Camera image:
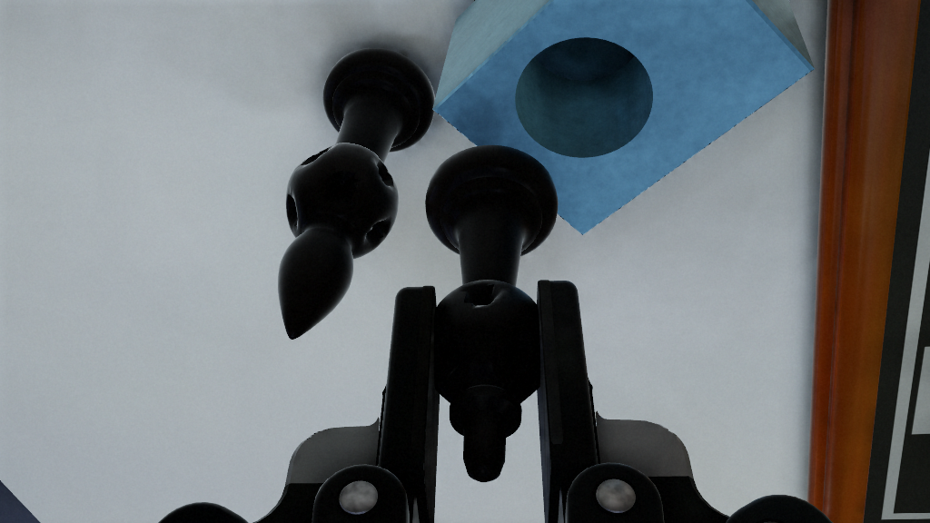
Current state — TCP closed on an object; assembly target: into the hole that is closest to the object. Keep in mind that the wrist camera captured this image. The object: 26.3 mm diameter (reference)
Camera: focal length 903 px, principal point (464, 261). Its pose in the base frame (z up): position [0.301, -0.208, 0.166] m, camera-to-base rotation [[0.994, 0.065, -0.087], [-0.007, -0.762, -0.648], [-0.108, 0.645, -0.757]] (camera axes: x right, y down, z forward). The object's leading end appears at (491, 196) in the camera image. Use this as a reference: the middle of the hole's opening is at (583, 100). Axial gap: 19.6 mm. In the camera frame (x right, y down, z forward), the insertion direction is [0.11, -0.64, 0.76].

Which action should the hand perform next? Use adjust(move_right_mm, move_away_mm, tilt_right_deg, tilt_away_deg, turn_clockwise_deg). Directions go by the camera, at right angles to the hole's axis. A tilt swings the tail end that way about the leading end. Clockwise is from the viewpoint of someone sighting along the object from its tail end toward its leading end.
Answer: adjust(16.9, -12.0, -4, 0, 0)
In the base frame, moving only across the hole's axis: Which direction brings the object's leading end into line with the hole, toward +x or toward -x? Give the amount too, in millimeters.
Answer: 17.2 mm +x
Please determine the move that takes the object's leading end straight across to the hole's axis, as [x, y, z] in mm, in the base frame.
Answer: [17.2, 11.5, 0.0]
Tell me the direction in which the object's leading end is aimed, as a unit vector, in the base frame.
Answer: [-0.07, 0.01, -1.00]
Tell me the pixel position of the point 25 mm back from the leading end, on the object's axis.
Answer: (489, 279)
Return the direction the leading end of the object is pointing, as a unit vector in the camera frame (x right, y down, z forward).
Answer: [0.04, -0.65, 0.76]
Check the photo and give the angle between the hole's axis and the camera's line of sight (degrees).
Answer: 30
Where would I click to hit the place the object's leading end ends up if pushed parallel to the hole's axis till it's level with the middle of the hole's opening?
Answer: (499, 143)
